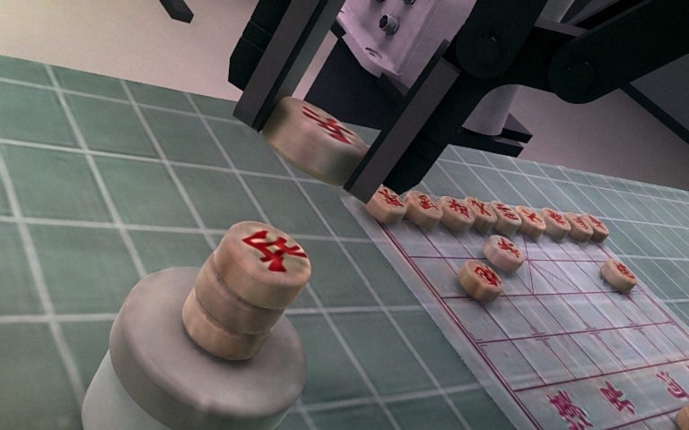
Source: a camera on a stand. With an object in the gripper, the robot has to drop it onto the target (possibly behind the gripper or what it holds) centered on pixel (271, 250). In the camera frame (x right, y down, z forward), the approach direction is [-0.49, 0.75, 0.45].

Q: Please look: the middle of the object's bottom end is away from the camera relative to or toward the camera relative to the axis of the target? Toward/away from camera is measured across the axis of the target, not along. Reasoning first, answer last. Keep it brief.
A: Lower end at (304, 158), target at (271, 250)
Gap along the axis ≈ 30.0 mm
Pushed straight on, it lands at (250, 248)
Its miss has a component of 9.8 px toward the camera
Scale that way ≈ 2.07 px/mm
Offset = 9.8 / 2.07 = 4.7 mm
Answer: Toward
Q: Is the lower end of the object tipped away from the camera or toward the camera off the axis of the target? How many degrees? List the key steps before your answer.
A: Lower end at (304, 158)
10 mm back along its center line: (326, 123)
If it were straight, that would be at (324, 124)
The difference has a component of 2.6 px away from the camera
At about 1.58 px/mm, that's 2.6 / 1.58 = 1.6 mm
Its top leans asin(1.6 / 10) = 9° that way, so its lower end points toward the camera
Answer: Toward, 9°
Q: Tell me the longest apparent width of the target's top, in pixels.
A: 94 px
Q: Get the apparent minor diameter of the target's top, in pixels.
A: 50 px
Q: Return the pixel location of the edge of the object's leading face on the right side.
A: (348, 186)
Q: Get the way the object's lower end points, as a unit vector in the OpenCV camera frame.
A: [-0.53, 0.79, 0.30]
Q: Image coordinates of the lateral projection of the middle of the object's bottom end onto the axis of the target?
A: (326, 161)
